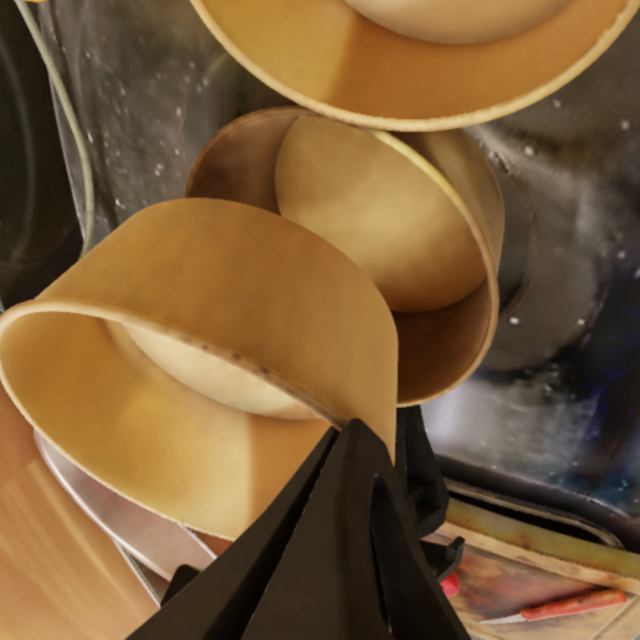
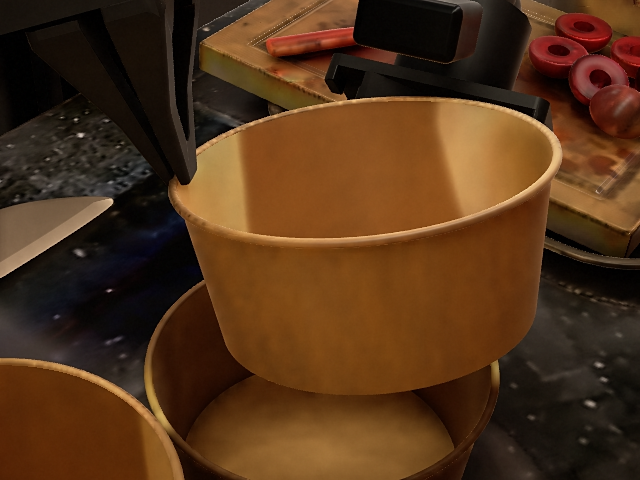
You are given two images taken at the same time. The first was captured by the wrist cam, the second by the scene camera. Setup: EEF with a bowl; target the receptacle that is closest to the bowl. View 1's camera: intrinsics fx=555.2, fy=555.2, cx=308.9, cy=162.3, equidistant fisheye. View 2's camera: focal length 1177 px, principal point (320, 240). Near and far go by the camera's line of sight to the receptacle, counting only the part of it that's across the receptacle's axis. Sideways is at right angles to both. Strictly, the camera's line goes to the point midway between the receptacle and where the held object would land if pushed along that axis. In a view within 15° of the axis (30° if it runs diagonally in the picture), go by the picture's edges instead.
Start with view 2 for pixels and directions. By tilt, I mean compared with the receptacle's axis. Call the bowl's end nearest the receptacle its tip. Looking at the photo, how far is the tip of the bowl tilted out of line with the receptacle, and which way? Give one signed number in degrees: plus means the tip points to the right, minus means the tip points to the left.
8°

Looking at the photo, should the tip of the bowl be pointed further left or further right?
It should be pointed further left.
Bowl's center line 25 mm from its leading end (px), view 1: (219, 374)
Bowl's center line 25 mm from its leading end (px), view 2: (371, 252)
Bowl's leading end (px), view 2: (378, 311)
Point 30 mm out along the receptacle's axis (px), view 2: (323, 301)
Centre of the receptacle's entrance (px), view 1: (320, 279)
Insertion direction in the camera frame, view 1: [0.49, -0.38, 0.78]
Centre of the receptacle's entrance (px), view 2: (322, 358)
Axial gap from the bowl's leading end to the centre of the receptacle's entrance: 28.4 mm
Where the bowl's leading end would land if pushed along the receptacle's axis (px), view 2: (374, 365)

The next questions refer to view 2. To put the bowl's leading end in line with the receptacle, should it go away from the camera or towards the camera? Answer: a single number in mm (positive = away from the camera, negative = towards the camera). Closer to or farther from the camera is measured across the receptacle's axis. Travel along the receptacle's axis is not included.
2.4

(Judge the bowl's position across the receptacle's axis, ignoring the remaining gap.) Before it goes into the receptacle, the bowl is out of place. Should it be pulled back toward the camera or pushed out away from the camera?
Pushed out
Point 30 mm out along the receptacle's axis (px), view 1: (280, 324)
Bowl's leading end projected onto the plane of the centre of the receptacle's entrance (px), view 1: (281, 285)

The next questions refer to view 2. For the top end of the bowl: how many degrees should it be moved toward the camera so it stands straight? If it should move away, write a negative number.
+13°

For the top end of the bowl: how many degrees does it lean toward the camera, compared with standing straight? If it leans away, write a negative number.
-13°
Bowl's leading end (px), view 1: (242, 325)
